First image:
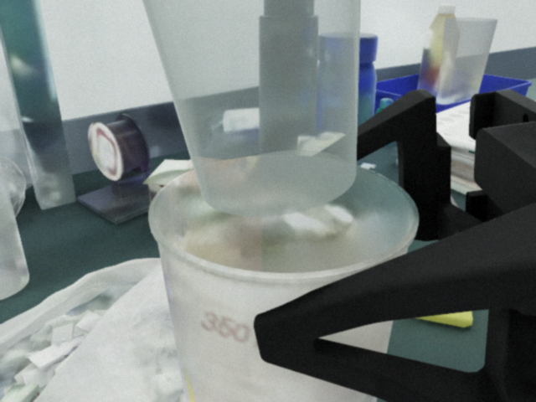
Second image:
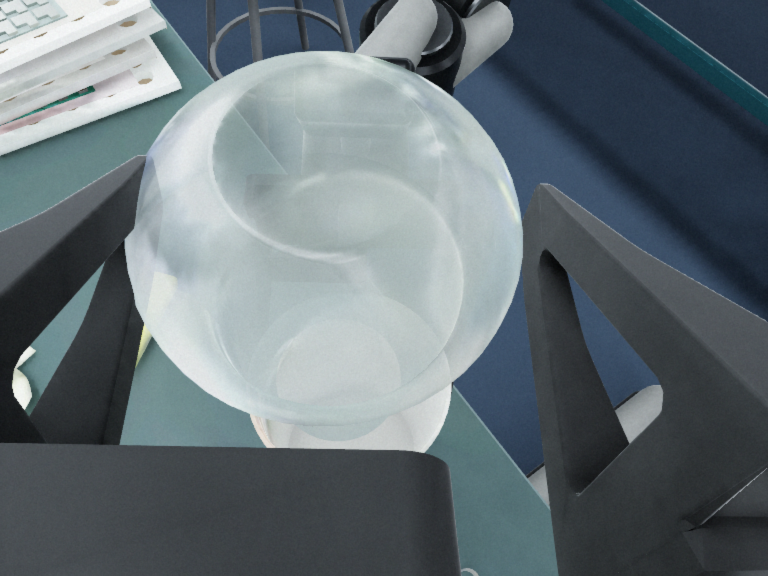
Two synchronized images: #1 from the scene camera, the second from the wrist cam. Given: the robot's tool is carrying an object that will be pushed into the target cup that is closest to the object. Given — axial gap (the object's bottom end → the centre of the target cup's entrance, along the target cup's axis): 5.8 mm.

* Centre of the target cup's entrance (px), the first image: (282, 199)
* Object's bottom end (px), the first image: (277, 178)
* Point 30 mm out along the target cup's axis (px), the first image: (283, 111)
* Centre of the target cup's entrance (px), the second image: (349, 378)
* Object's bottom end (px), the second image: (338, 377)
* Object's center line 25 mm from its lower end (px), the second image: (337, 361)
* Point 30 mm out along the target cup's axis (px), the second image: (349, 350)
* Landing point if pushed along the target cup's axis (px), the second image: (339, 382)
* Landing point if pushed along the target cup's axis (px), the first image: (277, 194)
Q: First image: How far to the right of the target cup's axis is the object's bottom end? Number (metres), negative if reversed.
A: -0.0018
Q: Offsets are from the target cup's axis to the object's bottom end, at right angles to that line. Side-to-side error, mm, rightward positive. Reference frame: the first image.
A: -1.8 mm
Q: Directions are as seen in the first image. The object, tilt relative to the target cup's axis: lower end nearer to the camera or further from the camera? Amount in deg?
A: 0 deg
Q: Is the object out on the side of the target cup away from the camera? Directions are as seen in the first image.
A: Yes
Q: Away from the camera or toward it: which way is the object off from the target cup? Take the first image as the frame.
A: away
